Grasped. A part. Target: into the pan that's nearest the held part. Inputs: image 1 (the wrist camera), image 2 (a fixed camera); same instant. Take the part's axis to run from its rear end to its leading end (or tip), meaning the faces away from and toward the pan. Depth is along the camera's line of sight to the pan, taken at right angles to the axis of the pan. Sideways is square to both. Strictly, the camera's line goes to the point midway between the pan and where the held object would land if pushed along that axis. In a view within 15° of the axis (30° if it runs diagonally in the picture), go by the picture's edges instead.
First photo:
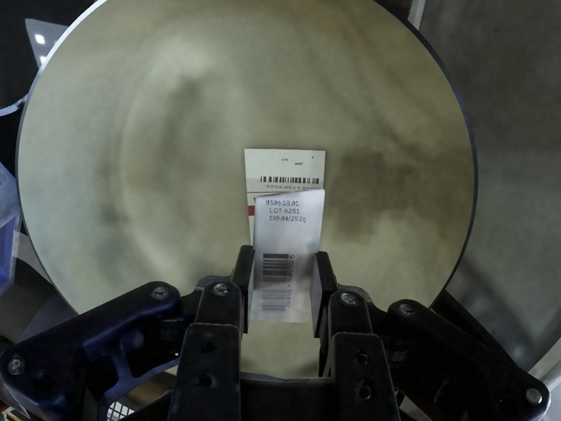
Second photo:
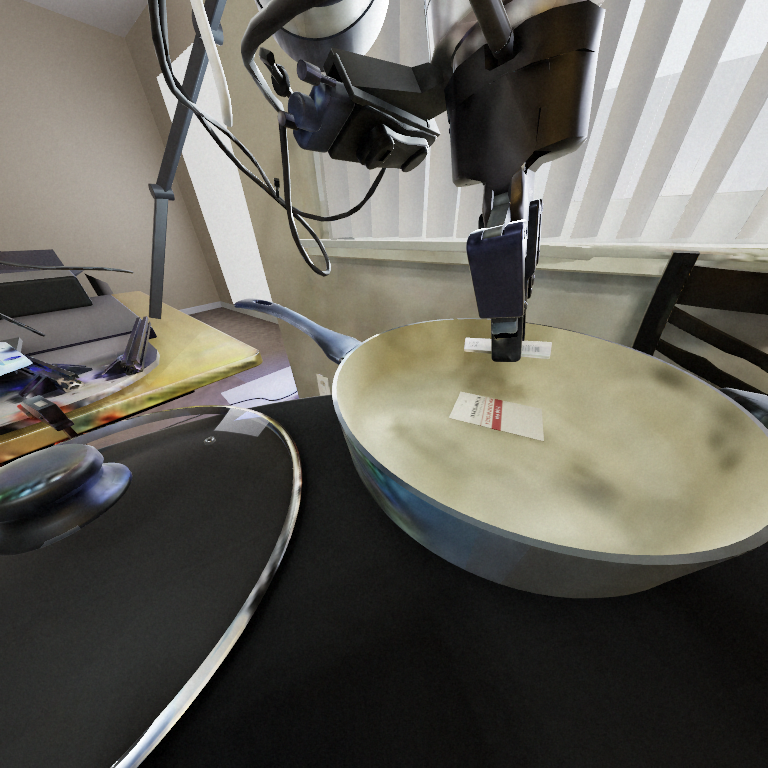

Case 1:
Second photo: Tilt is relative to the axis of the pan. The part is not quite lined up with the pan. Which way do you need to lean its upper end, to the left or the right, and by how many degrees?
To the right, 6.3°
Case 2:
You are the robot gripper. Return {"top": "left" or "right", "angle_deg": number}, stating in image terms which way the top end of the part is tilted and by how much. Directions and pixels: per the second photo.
{"top": "left", "angle_deg": 6.3}
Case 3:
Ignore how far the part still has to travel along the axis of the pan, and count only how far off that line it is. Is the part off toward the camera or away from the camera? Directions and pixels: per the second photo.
away from the camera
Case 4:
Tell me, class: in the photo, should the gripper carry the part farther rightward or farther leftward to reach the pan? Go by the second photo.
It should carry it farther rightward.
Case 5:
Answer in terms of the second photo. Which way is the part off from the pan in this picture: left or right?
left
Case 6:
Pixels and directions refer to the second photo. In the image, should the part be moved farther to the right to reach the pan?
Yes
